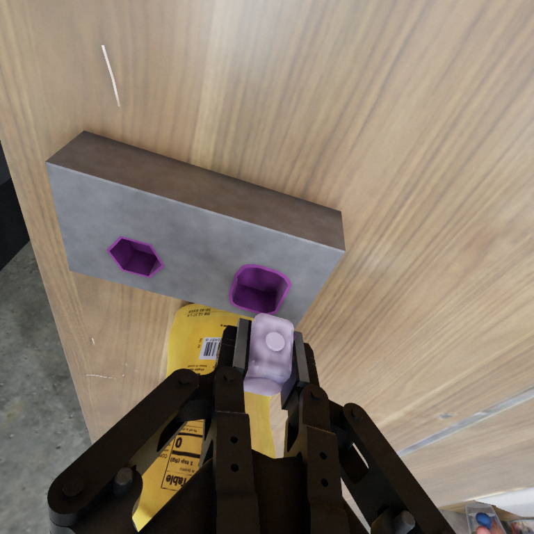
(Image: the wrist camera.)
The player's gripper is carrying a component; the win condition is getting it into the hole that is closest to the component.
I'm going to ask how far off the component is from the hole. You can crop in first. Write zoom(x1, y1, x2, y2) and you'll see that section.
zoom(170, 210, 370, 410)
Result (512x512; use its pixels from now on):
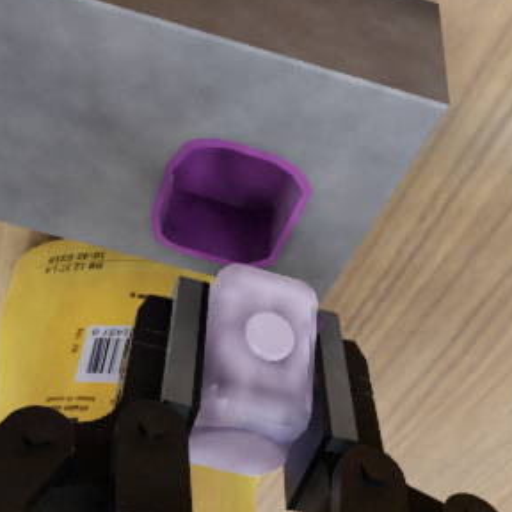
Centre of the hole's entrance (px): [227, 208]
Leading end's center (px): [252, 301]
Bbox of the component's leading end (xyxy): [193, 255, 318, 341]
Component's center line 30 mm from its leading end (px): [237, 433]
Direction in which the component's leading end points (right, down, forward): [0.10, -0.74, 0.66]
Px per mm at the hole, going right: 4.2
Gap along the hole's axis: 24.3 mm
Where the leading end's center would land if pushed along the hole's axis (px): [262, 218]
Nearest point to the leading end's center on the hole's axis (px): [213, 291]

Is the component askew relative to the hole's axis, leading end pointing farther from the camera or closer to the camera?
Closer

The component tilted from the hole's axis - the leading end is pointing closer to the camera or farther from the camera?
Closer

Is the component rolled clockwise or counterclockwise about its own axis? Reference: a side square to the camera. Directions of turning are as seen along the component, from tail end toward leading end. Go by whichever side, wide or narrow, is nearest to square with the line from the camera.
Clockwise

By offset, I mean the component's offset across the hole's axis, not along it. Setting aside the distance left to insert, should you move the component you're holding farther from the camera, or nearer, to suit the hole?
Nearer

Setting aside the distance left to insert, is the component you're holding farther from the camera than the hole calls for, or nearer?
Farther

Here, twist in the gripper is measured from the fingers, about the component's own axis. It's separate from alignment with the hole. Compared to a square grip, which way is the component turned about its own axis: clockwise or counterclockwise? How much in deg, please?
Clockwise, 1°
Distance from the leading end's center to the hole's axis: 8.9 mm
